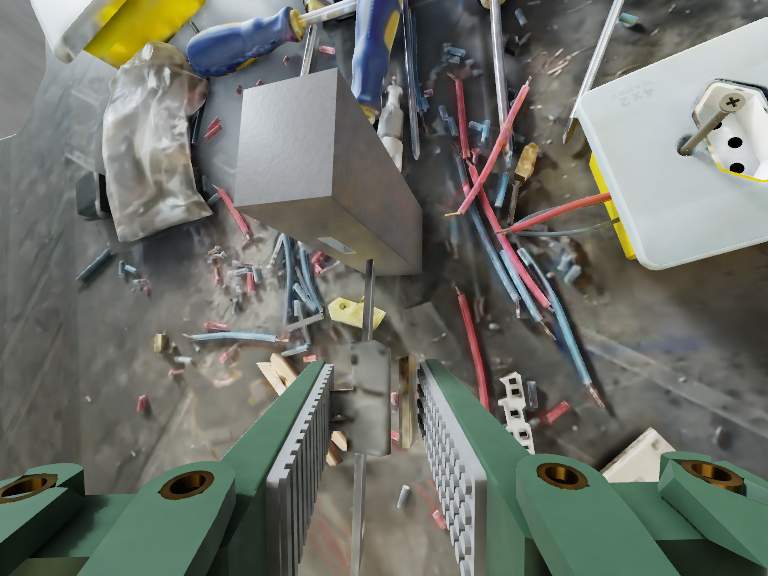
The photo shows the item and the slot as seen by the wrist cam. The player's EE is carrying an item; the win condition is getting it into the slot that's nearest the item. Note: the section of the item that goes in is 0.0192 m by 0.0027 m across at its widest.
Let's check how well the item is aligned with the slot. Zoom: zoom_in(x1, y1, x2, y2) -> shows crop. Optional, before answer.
zoom_in(220, 200, 490, 470)
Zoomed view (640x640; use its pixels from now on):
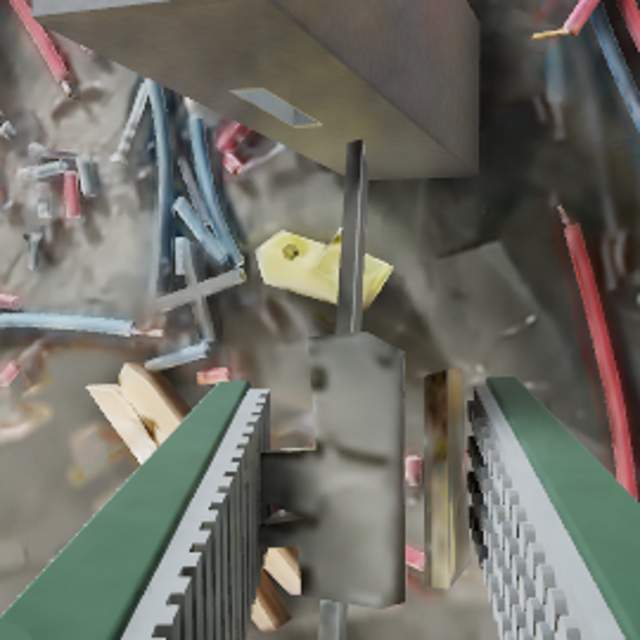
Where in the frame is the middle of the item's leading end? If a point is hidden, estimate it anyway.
[358, 158]
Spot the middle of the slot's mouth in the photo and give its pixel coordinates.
[280, 109]
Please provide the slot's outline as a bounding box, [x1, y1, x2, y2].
[234, 91, 317, 125]
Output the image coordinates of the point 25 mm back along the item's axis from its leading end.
[354, 309]
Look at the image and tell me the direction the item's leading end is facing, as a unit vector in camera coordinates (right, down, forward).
[0.02, -0.97, 0.26]
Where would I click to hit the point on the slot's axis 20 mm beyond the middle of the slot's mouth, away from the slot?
[275, 226]
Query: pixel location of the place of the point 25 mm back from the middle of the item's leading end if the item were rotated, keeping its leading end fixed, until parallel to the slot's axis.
[354, 311]
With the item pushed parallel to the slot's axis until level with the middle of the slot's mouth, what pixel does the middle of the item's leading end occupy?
[360, 106]
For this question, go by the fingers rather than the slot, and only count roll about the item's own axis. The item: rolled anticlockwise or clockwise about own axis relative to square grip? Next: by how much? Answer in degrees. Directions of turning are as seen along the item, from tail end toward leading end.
3 degrees anticlockwise
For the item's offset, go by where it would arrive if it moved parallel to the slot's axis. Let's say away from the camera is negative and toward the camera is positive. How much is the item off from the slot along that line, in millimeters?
+4.4 mm
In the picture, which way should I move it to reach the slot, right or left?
left
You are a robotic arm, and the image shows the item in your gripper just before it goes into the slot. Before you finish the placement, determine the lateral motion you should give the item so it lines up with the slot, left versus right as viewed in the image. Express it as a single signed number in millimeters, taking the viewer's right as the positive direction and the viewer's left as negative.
-13.4 mm
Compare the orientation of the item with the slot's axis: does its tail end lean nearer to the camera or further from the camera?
Nearer
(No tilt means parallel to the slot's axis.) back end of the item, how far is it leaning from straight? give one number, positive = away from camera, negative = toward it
-7°
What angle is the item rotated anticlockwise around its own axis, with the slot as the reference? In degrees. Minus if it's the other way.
-16
